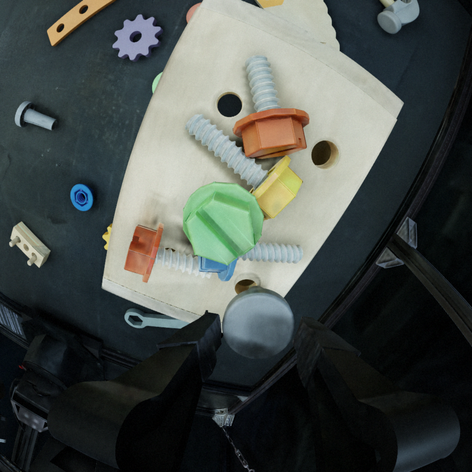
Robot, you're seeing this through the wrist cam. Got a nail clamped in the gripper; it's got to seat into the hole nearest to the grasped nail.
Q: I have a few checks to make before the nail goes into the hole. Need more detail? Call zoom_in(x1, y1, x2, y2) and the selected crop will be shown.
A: zoom_in(170, 250, 310, 390)
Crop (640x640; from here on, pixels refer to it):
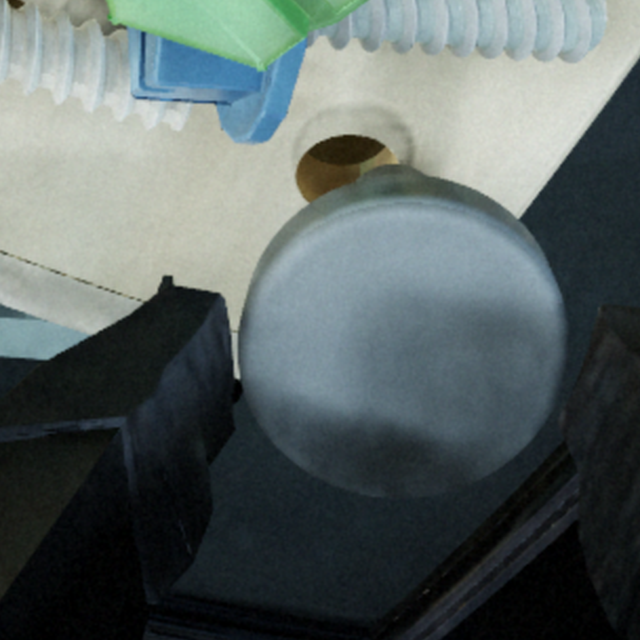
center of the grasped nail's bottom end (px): x=393, y=210
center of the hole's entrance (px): x=347, y=175
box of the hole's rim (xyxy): [296, 135, 399, 213]
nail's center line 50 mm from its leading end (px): x=403, y=341
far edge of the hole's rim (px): x=352, y=213
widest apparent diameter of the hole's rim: 104 px
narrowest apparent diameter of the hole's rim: 78 px
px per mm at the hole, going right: 6.8
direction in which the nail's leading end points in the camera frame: [0.06, -0.02, 1.00]
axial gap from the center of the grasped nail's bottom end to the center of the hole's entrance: 7.0 mm
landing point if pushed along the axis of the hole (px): x=389, y=178
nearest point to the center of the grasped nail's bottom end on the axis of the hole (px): x=350, y=206
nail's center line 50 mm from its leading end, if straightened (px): x=426, y=504
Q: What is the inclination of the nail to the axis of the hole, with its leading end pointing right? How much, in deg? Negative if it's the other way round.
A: 1
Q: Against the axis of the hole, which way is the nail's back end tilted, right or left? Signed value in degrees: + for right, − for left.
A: -1
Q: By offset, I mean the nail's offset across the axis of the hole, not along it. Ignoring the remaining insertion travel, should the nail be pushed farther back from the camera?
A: No.
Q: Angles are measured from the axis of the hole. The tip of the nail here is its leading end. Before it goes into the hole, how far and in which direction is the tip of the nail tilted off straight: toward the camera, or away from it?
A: 27° away from the camera
